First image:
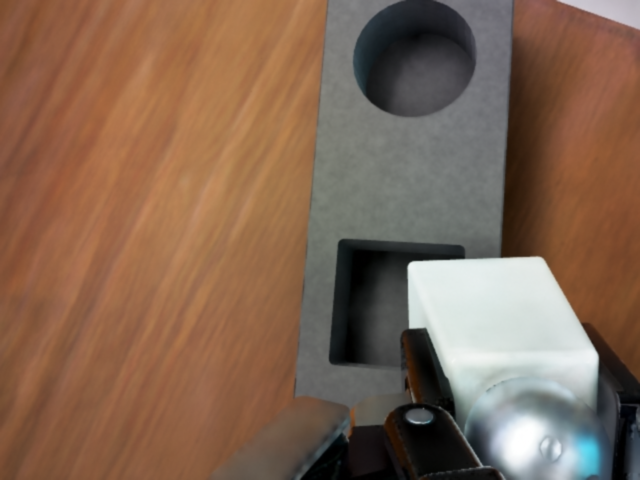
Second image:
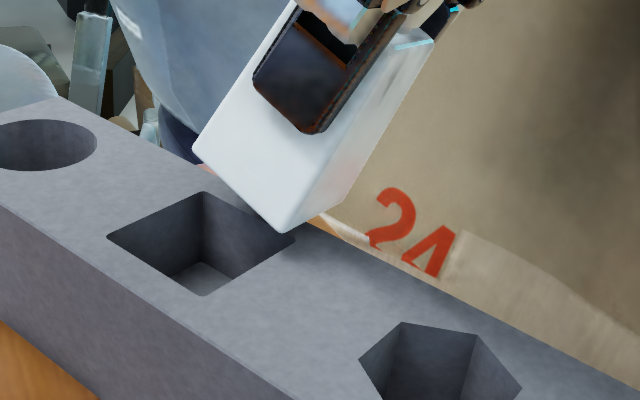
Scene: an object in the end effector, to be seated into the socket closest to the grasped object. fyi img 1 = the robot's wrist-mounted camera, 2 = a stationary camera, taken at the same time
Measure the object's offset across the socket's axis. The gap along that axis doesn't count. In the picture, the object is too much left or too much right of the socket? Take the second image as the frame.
Too much right
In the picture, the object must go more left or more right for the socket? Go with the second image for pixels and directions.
More left
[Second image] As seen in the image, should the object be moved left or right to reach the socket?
Left
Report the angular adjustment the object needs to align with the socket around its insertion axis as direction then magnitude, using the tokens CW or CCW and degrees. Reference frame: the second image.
CW 5
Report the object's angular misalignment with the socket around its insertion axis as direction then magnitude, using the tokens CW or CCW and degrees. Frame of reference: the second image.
CCW 5
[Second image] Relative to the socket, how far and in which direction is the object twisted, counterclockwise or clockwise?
It's twisted 5° counterclockwise.
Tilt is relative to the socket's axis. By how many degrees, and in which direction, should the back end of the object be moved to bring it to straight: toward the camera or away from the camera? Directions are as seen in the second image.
6°, away from the camera
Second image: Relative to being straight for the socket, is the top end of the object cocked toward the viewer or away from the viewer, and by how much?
Toward the viewer, 6°
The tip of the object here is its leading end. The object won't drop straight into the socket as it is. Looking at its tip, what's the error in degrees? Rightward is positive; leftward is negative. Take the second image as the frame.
-23°
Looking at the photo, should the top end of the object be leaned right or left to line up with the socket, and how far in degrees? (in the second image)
Left, 23°
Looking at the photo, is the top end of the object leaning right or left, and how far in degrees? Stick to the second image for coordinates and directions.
Right, 23°
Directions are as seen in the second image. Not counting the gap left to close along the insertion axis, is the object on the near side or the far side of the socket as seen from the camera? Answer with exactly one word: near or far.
far
